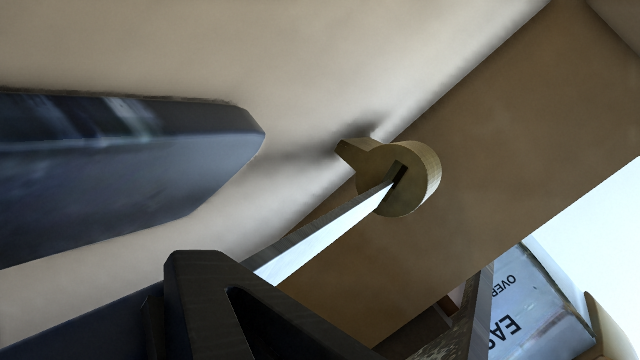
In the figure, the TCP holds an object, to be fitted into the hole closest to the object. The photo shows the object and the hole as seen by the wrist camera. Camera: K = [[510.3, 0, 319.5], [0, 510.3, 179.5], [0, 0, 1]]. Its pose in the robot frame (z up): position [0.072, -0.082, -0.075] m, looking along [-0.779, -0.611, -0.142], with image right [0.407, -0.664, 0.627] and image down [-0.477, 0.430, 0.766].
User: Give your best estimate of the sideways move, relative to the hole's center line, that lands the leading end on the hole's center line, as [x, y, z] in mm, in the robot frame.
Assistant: [5.2, -3.4, -2.3]
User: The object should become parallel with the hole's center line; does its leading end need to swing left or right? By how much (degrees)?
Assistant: 0°
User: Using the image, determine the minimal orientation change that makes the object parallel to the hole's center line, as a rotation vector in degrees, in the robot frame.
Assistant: [-1, 1, 0]
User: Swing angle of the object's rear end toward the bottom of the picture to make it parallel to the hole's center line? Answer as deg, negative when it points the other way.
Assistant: -1
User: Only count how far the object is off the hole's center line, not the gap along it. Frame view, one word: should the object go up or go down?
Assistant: up
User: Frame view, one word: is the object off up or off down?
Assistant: down
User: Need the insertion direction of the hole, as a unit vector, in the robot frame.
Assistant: [-0.55, -0.84, 0.00]
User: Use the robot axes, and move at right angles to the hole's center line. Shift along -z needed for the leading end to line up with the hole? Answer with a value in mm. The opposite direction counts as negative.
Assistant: 2
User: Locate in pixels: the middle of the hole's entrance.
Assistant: [390, 181]
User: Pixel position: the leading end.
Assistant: [382, 193]
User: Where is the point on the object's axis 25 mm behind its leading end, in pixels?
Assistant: [370, 201]
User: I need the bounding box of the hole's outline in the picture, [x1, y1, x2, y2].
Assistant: [372, 159, 408, 203]
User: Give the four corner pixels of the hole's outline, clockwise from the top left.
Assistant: [395, 159], [408, 167], [385, 203], [372, 194]
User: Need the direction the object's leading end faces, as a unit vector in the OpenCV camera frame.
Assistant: [0.33, -0.12, 0.94]
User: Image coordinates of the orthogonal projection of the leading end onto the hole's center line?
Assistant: [389, 181]
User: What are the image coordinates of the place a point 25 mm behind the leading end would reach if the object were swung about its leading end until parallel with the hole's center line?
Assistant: [370, 200]
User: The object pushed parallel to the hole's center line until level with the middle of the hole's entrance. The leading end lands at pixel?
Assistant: [384, 192]
